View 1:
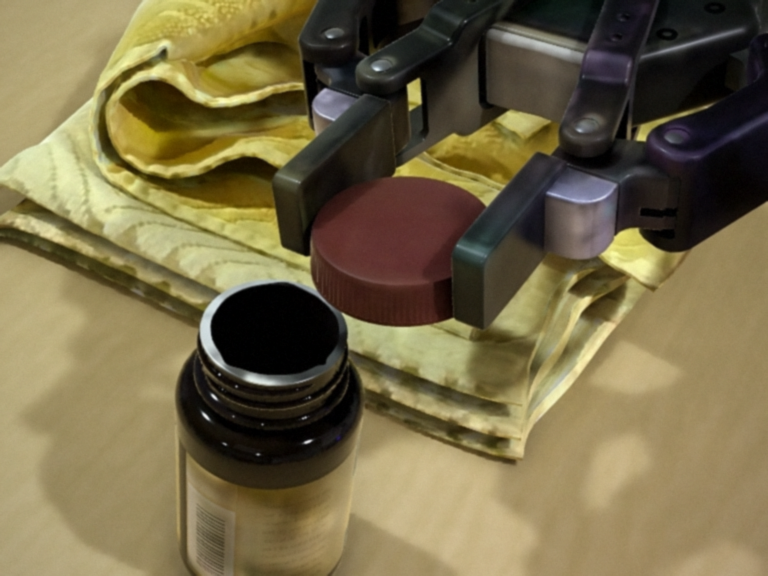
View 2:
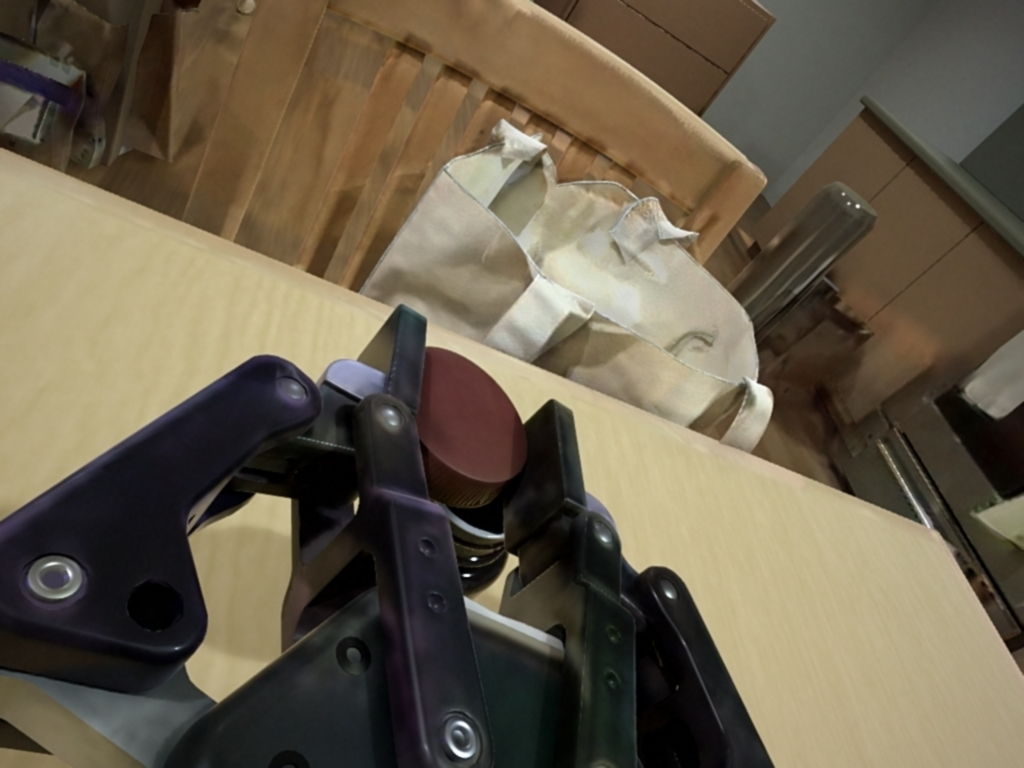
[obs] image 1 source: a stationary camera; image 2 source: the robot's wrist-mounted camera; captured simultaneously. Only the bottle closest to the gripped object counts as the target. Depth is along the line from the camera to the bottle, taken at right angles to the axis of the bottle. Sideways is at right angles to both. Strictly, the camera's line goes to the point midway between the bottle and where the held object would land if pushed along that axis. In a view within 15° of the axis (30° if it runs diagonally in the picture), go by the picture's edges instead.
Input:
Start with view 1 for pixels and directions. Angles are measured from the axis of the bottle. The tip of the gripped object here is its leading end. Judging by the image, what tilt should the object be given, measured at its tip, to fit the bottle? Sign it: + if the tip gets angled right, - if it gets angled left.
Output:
-7°

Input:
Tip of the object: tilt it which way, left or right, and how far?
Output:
7° to the left

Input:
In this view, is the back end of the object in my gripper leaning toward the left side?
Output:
Yes

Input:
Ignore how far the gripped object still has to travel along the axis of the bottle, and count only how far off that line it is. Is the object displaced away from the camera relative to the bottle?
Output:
No

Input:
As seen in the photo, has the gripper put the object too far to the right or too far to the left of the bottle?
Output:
It has put it too far to the right.

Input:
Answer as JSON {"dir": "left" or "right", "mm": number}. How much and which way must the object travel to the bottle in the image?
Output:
{"dir": "left", "mm": 28.1}

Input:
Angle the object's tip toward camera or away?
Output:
away

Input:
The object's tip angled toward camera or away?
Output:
toward

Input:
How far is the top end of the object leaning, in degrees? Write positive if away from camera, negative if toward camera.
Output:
+4°
